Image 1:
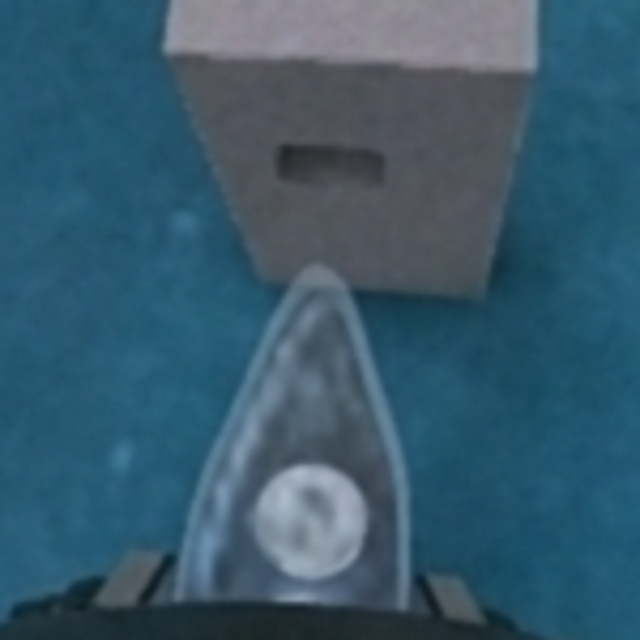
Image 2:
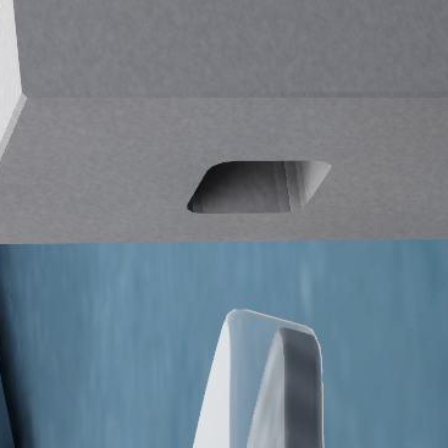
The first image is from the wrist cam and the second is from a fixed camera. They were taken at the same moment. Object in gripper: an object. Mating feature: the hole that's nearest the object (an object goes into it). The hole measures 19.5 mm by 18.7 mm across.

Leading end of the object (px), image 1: (318, 278)
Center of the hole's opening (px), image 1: (329, 167)
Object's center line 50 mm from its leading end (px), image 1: (294, 564)
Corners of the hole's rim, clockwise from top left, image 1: (267, 143), (383, 149), (385, 189), (279, 182)
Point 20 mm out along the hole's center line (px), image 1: (318, 276)
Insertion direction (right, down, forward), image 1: [0.10, -0.97, 0.22]
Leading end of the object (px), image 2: (272, 316)
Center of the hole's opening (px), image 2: (257, 187)
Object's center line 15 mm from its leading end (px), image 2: (259, 409)
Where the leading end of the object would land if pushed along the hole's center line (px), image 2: (255, 187)
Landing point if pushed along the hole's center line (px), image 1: (328, 166)

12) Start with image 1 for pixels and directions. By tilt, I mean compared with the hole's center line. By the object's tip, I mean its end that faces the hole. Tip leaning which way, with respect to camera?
Away from the camera.

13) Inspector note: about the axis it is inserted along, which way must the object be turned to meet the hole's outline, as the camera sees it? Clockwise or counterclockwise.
counterclockwise

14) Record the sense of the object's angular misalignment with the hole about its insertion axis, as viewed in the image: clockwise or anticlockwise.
clockwise

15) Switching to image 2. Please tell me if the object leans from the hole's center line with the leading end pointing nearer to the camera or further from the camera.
Further

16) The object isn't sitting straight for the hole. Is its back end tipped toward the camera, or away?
Toward
